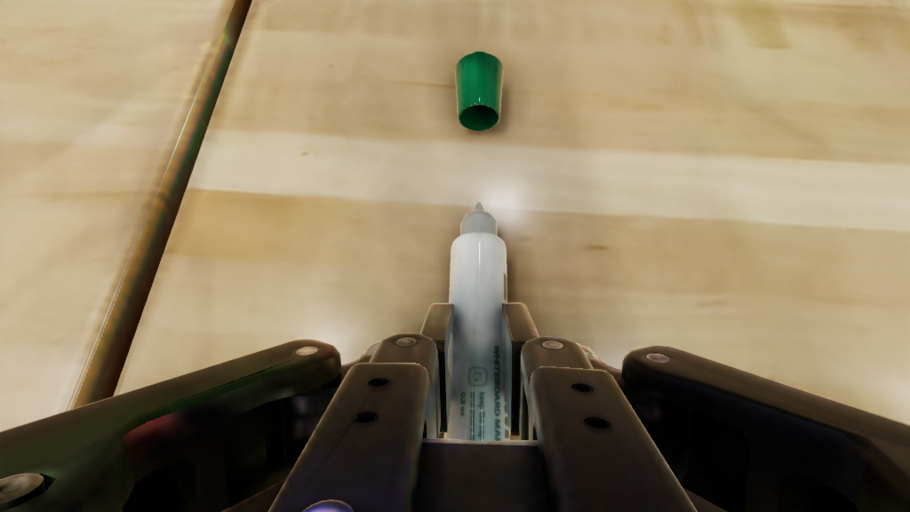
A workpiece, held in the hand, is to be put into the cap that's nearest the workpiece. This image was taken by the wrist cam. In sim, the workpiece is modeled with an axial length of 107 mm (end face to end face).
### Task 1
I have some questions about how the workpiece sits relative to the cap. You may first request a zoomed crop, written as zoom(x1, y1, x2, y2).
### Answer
zoom(340, 20, 670, 350)
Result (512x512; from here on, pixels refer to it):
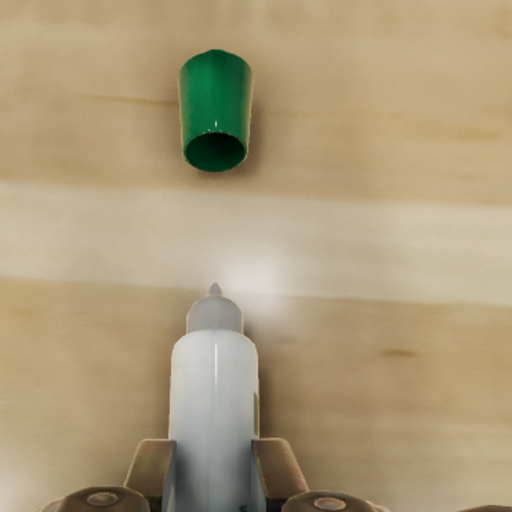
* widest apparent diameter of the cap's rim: 59 px
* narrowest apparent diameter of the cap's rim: 38 px
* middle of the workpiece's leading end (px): [215, 284]
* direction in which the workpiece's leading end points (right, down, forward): [0.03, -0.91, 0.42]
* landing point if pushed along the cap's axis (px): [216, 158]
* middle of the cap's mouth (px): [214, 152]
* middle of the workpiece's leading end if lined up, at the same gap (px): [213, 279]
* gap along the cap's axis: 33.3 mm
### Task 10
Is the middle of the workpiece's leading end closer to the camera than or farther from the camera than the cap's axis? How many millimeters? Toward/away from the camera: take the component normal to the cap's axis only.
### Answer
2.0 mm farther
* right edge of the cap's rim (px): [244, 152]
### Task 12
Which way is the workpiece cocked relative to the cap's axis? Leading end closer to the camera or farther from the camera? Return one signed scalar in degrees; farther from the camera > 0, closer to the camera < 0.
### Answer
3
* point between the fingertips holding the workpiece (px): [213, 489]
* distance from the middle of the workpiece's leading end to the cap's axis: 2.0 mm
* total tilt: 3 degrees
